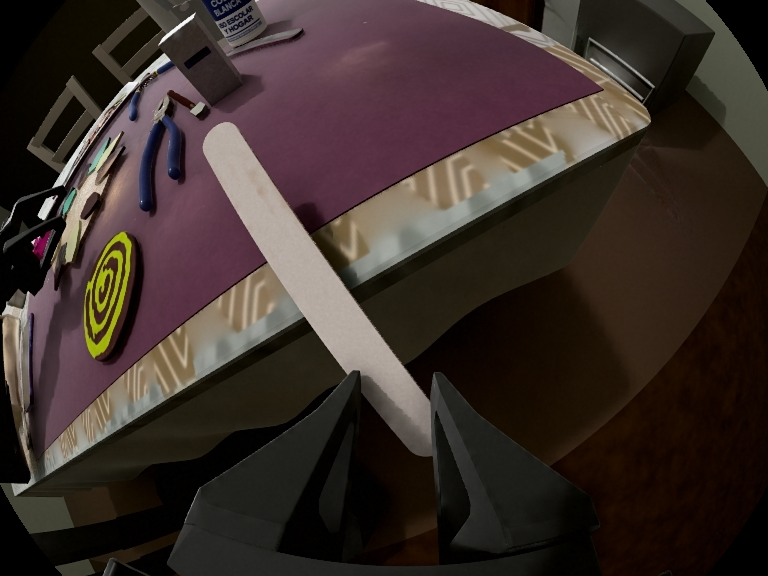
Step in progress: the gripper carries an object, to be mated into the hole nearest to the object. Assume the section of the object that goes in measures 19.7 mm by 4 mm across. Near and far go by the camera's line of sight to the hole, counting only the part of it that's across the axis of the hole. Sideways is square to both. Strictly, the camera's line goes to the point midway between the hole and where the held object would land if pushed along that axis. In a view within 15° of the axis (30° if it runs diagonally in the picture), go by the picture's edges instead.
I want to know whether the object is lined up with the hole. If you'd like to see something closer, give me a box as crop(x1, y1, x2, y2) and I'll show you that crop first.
crop(80, 0, 350, 270)
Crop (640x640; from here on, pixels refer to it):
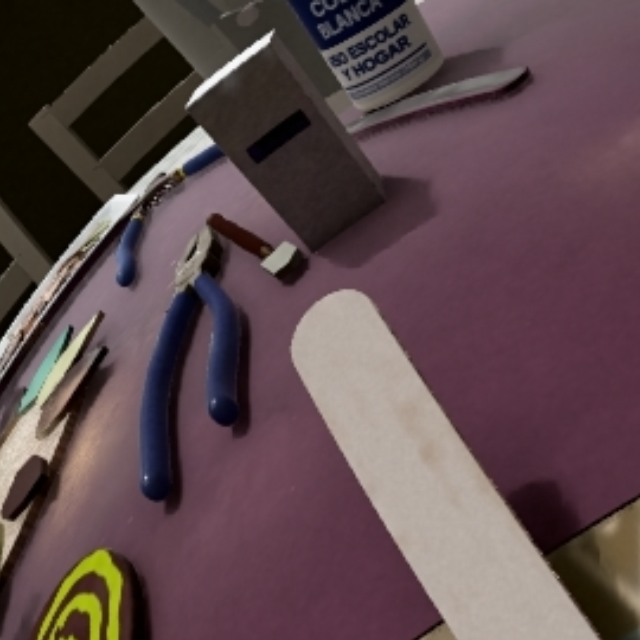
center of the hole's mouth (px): [278, 136]
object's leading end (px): [319, 307]
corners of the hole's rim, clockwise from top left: [247, 149], [298, 110], [309, 124], [258, 162]
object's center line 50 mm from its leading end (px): [426, 485]
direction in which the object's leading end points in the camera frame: [-0.58, -0.81, -0.01]
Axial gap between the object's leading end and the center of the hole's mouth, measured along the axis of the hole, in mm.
Can't tell exactly at this size: about 151 to 183 mm. A closer look would help.
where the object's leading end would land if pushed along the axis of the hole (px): [312, 113]
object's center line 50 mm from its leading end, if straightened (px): [338, 466]
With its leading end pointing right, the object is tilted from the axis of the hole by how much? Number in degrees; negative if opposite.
-18
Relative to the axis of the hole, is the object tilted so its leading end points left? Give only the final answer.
yes
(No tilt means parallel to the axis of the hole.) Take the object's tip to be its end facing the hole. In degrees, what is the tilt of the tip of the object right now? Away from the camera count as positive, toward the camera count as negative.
-13°
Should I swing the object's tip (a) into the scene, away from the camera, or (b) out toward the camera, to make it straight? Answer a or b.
a
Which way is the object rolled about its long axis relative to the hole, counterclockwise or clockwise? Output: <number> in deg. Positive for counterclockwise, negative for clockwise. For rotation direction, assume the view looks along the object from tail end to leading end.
-1
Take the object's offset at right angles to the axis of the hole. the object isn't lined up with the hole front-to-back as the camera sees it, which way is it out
forward, toward the camera
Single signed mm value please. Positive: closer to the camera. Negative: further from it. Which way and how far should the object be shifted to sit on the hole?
-8
